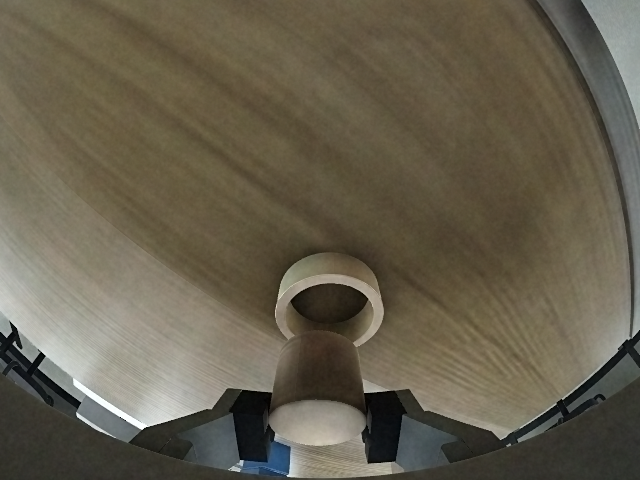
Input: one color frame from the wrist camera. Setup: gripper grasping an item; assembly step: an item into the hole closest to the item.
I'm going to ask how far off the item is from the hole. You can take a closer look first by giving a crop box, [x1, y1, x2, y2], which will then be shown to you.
[200, 230, 440, 470]
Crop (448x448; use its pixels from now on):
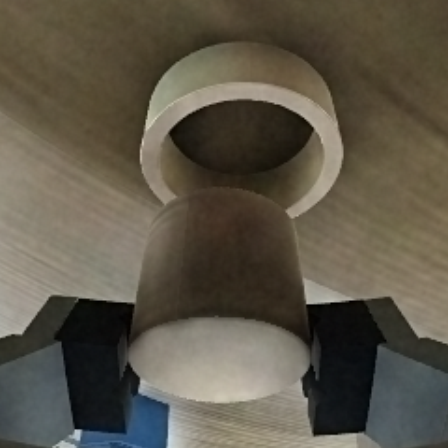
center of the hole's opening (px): (242, 166)
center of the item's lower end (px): (222, 240)
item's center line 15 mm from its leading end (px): (220, 300)
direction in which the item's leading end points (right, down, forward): [0.01, -0.37, 0.93]
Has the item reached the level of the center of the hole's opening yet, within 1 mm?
no
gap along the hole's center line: 10.4 mm
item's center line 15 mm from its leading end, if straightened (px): (221, 304)
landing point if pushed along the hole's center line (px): (222, 202)
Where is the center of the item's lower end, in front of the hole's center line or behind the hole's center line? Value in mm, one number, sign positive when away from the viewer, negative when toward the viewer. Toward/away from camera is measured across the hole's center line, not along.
10.7
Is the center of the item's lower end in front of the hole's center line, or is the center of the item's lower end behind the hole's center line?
behind
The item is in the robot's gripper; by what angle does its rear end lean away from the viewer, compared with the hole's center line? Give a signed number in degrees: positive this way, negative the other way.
-6
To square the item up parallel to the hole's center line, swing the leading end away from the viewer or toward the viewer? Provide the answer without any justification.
toward
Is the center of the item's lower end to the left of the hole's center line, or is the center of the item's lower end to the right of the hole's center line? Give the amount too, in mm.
4.0 mm left
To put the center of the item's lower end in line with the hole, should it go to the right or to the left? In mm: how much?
4.0 mm right
